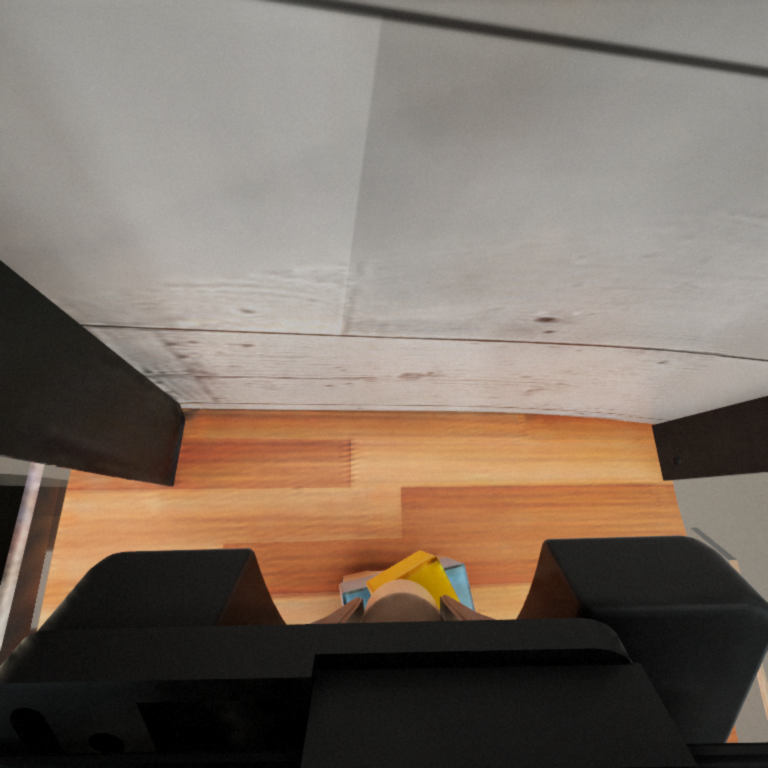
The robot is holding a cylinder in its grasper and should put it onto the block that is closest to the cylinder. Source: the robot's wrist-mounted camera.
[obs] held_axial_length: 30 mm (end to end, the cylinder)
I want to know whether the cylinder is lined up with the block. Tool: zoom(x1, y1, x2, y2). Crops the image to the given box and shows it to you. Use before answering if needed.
zoom(260, 450, 550, 740)
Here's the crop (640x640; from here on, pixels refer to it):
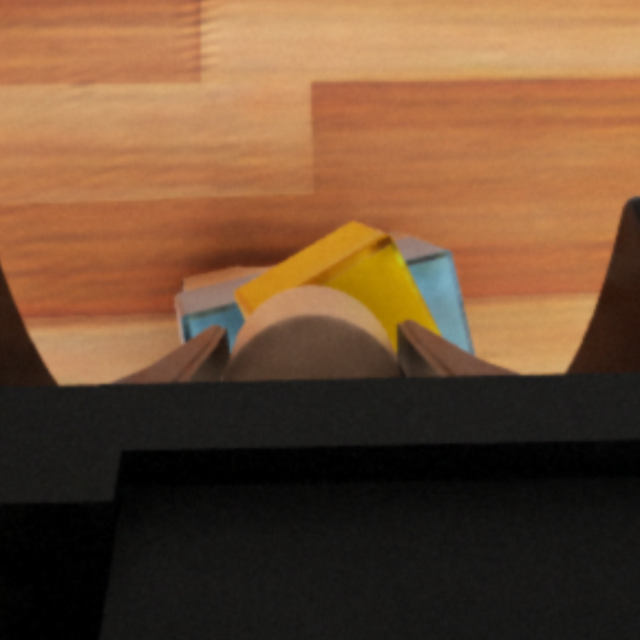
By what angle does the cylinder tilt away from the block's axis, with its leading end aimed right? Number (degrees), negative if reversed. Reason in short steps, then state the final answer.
Leading end at (313, 378)
10 mm back along its center line: (313, 393)
If it were straight, that would be at (325, 394)
The difference has a component of 11.7 px left
At about 6.12 px/mm, that's 11.7 / 6.12 = 1.9 mm
Its tail end leans asin(1.9 / 10) = 11° that way, so its leading end points right
Final answer: 11
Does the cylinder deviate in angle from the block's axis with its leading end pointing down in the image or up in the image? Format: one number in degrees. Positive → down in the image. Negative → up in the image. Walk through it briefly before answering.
Leading end at (313, 378)
10 mm back along its center line: (313, 393)
If it were straight, that would be at (325, 394)
The difference has a component of 1.1 px up in the image
At about 7.05 px/mm, that's 1.1 / 7.05 = 0.2 mm
Its tail end leans asin(0.2 / 10) = 1° that way, so its leading end points down in the image
Final answer: 1
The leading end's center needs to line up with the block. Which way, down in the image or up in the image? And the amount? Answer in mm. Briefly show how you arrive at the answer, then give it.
Leading end at (313, 378), block at (360, 352)
Gap along the axis ≈ 5.2 mm
Pushed straight on, it lands at (307, 370)
Its miss has a component of 16.2 px down in the image
Scale that way ≈ 6.31 px/mm
Offset = 16.2 / 6.31 = 2.6 mm
Final answer: up, 2.6 mm
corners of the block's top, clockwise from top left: (249, 318), (391, 232), (469, 386), (326, 483)
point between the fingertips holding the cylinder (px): (305, 346)
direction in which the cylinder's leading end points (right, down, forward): [0.04, 0.31, 0.95]
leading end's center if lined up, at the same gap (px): (367, 359)
